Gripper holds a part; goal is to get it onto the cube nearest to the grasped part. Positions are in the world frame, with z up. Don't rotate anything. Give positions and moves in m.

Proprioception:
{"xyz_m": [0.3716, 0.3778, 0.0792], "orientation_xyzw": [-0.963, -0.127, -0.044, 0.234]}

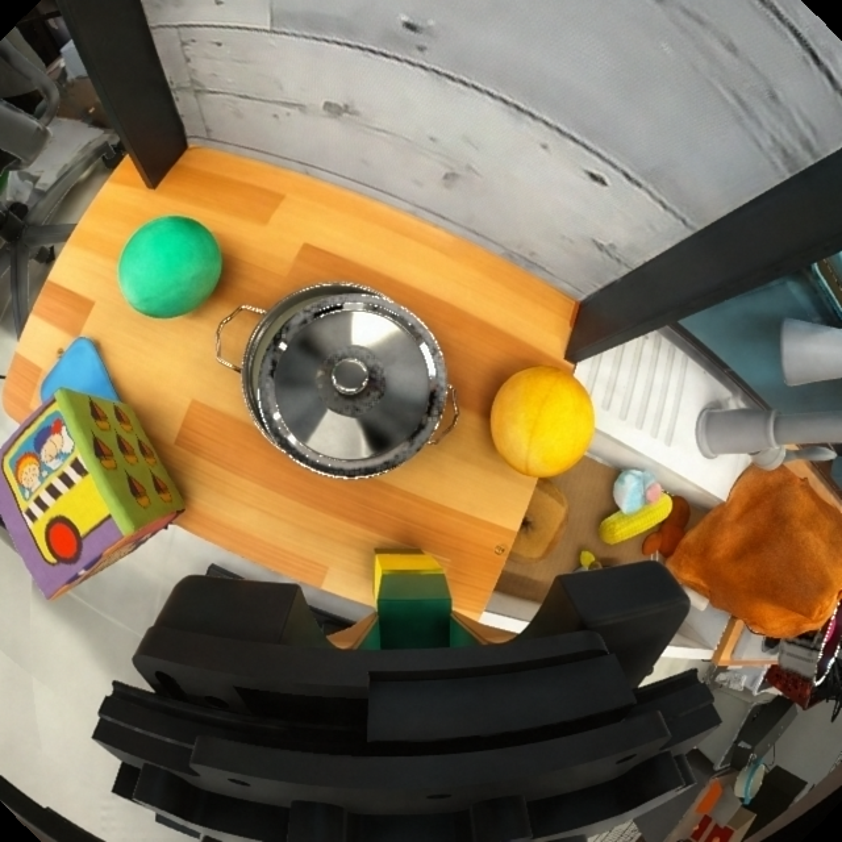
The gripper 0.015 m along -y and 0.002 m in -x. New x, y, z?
[0.3696, 0.3628, 0.0792]
